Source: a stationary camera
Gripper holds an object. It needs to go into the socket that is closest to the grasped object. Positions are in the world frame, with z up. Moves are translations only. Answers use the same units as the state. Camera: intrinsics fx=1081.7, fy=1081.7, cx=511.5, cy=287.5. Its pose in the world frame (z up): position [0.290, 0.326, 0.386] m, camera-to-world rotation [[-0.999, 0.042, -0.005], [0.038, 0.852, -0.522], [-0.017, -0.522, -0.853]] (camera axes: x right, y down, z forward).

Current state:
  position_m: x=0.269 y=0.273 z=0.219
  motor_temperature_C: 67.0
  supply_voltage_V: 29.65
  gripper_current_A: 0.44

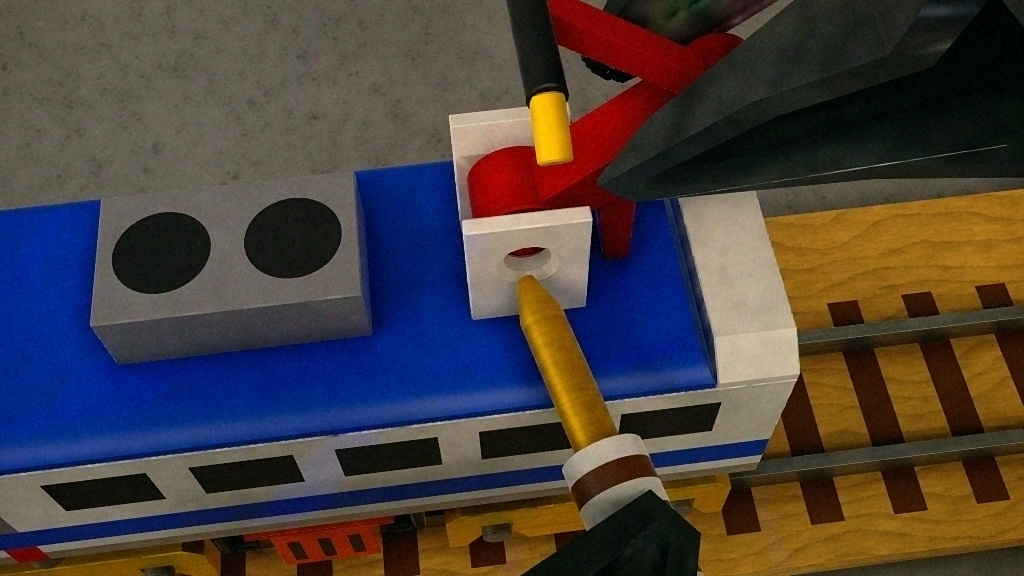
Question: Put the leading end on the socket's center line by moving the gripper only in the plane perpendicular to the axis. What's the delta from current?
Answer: x=-0.001 y=0.000 z=0.003
